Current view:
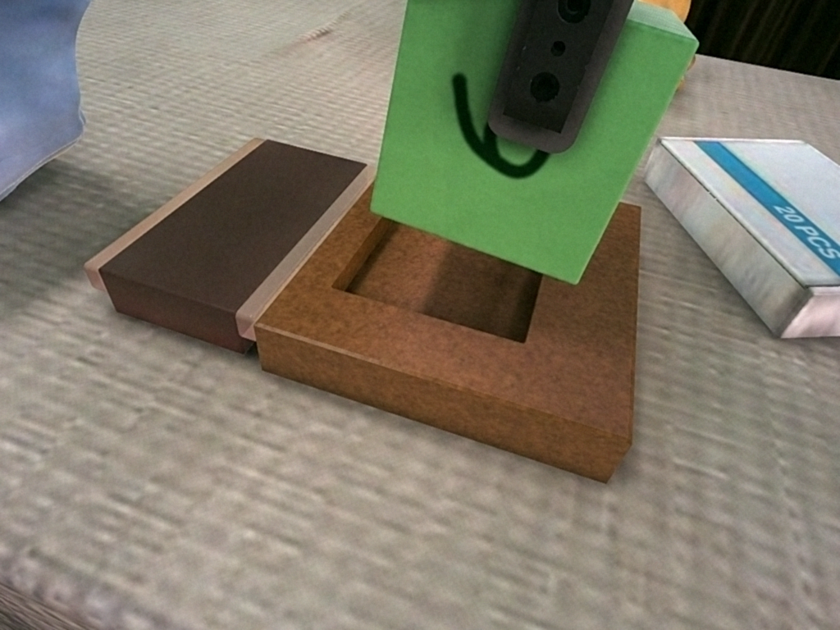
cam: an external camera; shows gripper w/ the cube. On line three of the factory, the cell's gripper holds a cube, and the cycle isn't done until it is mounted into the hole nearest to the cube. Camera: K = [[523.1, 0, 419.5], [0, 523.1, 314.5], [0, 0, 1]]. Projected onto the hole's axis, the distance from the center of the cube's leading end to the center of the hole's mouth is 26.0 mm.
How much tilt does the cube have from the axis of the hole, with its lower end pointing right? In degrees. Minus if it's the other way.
-7

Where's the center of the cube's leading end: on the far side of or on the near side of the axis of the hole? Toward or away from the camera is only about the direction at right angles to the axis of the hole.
Near side

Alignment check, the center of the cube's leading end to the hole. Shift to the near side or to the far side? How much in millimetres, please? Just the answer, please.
Far side, 2.1 mm

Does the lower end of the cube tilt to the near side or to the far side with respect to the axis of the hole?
Near side

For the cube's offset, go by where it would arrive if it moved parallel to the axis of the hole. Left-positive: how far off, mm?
-10.4 mm

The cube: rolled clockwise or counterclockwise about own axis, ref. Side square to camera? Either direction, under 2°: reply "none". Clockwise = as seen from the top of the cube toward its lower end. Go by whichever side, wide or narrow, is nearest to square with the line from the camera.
Clockwise

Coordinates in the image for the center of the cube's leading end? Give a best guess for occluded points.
(490, 205)

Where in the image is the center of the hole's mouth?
(452, 257)

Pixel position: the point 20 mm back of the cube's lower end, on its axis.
(509, 150)

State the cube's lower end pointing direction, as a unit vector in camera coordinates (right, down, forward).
[-0.22, 0.76, 0.62]

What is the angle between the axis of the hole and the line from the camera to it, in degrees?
53°

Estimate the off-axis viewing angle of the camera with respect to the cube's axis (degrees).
65°

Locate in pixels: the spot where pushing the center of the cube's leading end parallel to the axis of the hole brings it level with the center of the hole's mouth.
(478, 264)
